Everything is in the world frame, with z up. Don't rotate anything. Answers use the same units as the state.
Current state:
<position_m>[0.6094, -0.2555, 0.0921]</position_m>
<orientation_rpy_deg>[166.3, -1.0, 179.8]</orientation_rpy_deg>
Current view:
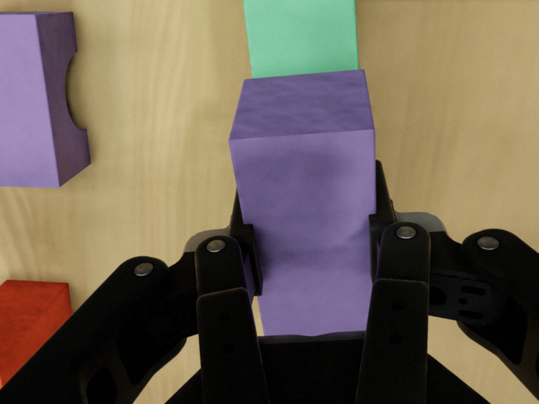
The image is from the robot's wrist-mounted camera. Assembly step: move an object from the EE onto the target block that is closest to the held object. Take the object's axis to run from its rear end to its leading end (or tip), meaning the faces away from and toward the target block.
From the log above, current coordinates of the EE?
[0.6094, -0.2555, 0.0921]
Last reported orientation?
[166.3, -1.0, 179.8]
